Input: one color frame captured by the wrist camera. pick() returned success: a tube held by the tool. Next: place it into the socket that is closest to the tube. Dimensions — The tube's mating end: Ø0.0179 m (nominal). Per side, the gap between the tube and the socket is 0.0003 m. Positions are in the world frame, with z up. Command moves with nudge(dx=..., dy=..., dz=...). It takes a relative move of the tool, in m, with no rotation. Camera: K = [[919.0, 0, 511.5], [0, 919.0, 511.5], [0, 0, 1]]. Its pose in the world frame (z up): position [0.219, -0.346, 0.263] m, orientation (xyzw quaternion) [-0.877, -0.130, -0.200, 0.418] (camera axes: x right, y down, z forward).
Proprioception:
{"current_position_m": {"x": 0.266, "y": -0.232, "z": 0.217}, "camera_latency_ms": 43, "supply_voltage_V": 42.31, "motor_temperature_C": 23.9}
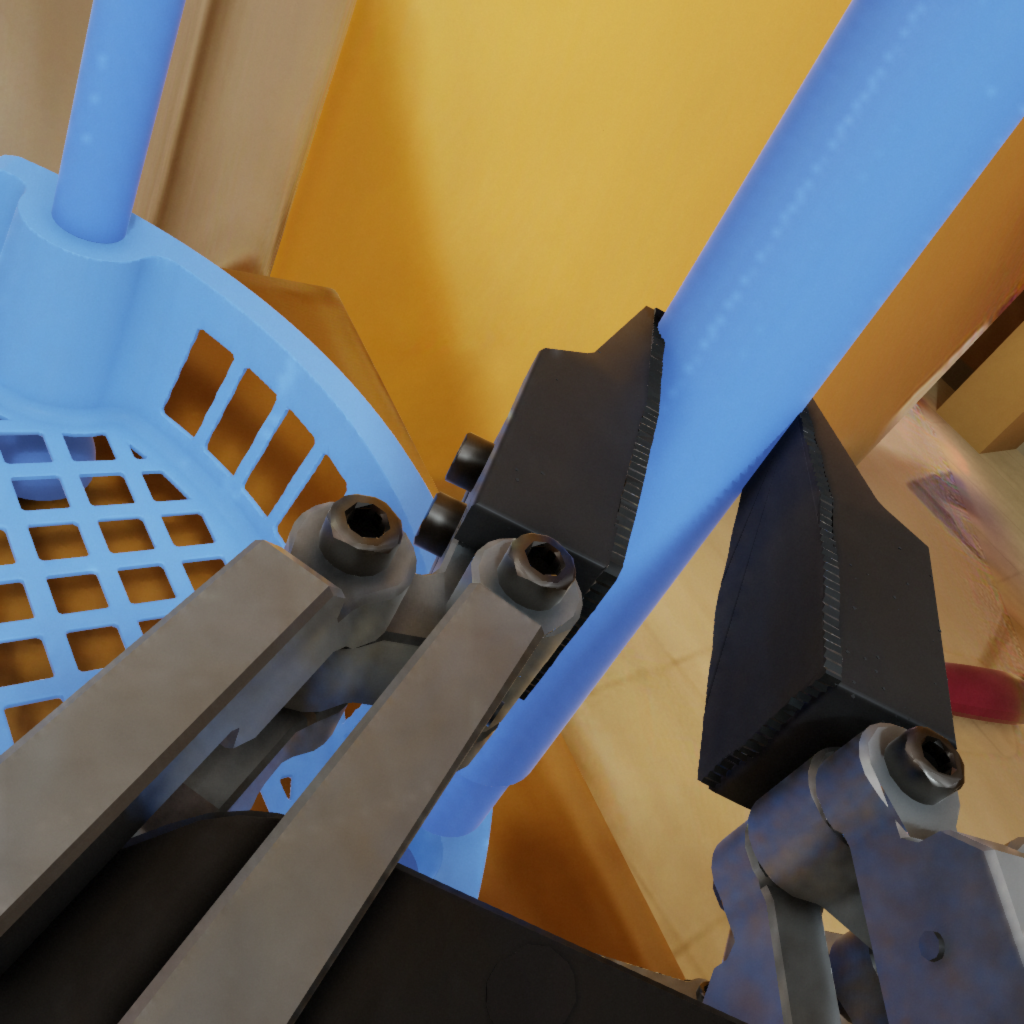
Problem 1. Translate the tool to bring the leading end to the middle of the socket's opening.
nudge(dx=0.000, dy=0.000, dz=-0.019)
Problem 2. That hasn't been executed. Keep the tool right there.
nudge(dx=0.000, dy=0.000, dz=0.000)
